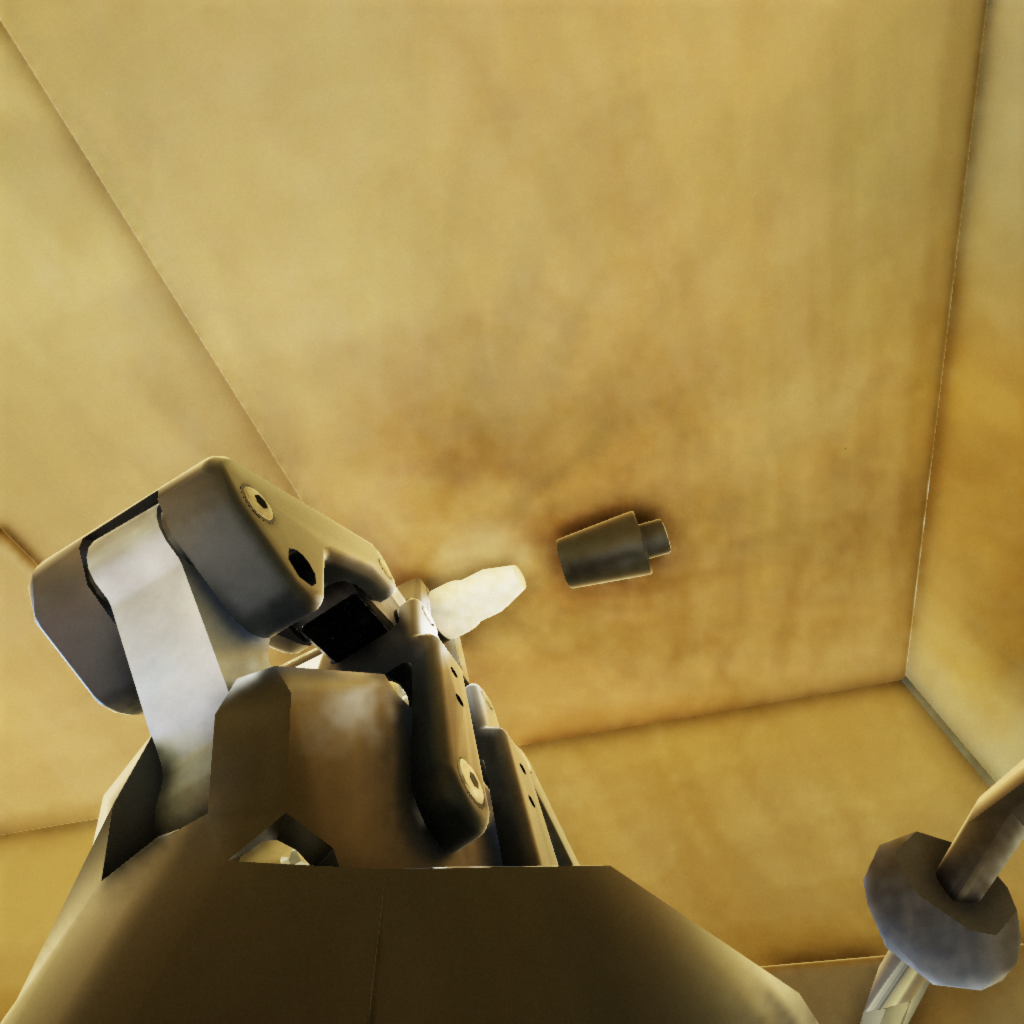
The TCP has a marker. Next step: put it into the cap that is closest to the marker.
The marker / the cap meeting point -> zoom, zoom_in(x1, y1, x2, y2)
zoom_in(440, 450, 660, 670)
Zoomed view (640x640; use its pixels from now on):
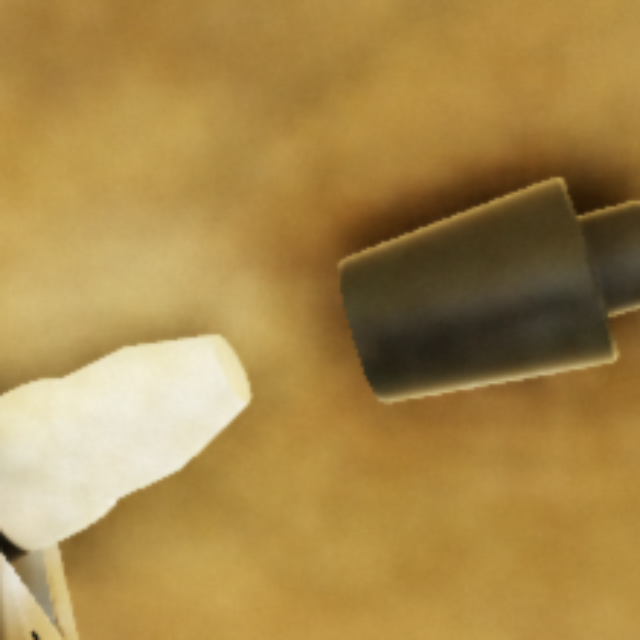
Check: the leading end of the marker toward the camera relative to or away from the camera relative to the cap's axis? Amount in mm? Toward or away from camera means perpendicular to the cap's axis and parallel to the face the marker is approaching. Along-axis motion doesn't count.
Unclear from this view: somewhere between 5 mm toward and 5 mm away. I'd look again from closer, or from another side.
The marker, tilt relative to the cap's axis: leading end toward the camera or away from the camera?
Toward
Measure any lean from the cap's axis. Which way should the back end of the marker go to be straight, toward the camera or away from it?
Toward the camera, by 2°.
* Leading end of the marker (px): x=232, y=368
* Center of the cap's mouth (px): x=363, y=330
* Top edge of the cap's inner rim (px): x=343, y=261
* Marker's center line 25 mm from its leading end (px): x=36, y=464
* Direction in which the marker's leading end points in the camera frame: [0.86, -0.46, -0.22]
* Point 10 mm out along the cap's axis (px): x=272, y=356
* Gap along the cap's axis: 15 mm
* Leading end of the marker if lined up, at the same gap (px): x=227, y=368
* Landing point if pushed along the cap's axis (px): x=367, y=330
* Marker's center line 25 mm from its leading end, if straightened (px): x=19, y=428
